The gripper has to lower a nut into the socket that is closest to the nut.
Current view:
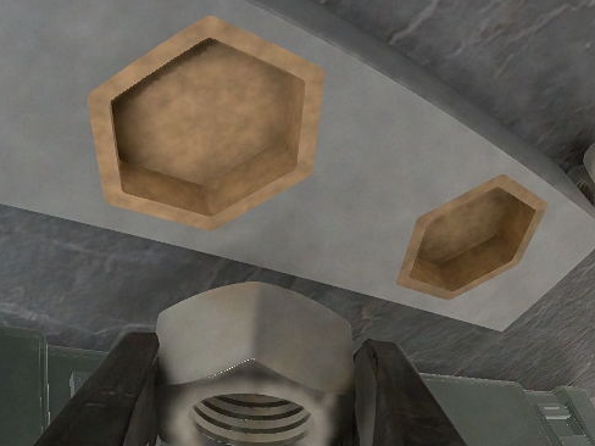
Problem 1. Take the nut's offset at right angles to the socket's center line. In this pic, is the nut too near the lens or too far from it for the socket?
Too far
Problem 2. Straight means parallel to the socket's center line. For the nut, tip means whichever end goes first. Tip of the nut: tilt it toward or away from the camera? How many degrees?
Toward, 4°
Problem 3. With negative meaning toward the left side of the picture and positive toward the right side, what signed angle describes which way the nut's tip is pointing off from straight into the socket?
+16°
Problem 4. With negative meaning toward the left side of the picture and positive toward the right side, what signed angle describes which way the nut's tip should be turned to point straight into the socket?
-16°
